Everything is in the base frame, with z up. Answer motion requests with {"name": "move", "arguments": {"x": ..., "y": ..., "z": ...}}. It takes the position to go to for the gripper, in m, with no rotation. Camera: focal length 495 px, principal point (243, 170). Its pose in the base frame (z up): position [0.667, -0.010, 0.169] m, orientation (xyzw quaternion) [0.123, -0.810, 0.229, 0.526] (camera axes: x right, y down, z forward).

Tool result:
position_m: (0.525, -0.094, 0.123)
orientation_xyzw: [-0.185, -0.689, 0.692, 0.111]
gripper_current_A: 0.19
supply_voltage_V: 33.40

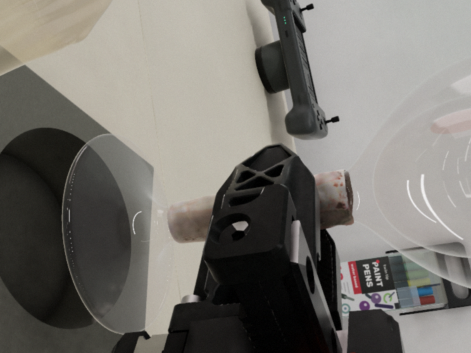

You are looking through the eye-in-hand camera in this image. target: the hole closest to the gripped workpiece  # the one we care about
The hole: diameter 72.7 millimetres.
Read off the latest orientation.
[-0.185, -0.689, 0.692, 0.111]
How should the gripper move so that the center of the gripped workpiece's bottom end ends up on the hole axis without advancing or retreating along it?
{"name": "move", "arguments": {"x": 0.529, "y": -0.100, "z": 0.123}}
